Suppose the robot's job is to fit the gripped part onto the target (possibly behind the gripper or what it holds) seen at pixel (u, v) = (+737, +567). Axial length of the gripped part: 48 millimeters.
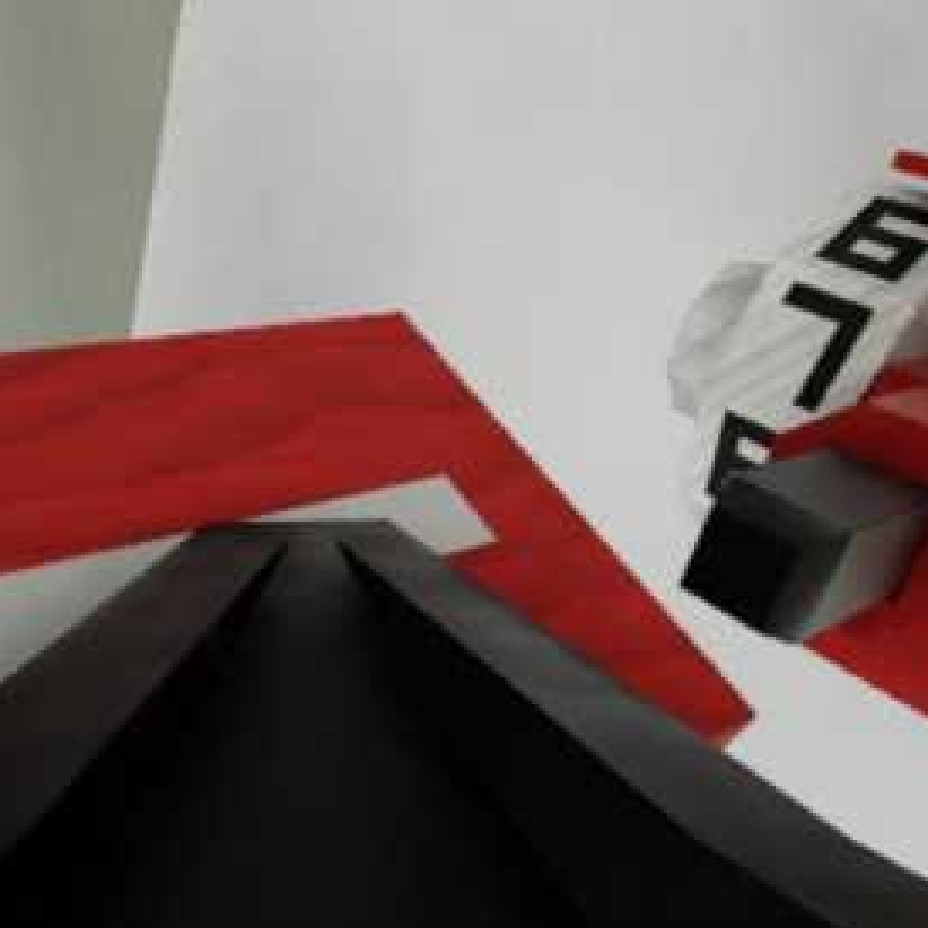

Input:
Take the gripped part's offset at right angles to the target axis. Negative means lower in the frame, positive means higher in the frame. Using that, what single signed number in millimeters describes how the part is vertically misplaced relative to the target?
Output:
+6.1 mm
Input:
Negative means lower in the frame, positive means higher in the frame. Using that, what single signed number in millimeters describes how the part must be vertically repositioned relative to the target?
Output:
-6.1 mm
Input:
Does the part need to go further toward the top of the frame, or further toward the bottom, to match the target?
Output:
Further toward the bottom
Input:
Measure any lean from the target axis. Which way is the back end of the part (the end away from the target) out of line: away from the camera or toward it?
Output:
Away from the camera
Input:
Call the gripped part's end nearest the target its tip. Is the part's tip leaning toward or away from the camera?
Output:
It's leaning toward the camera.
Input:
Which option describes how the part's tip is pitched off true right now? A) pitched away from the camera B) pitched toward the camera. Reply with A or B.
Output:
B
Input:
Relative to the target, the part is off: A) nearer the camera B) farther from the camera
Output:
B
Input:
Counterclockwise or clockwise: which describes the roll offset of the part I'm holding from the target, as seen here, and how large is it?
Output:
Clockwise, 13°.
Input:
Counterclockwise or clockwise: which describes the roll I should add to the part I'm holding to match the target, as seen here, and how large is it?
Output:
Counterclockwise, 13°.
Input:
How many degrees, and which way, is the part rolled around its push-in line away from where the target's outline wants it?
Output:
13° clockwise.
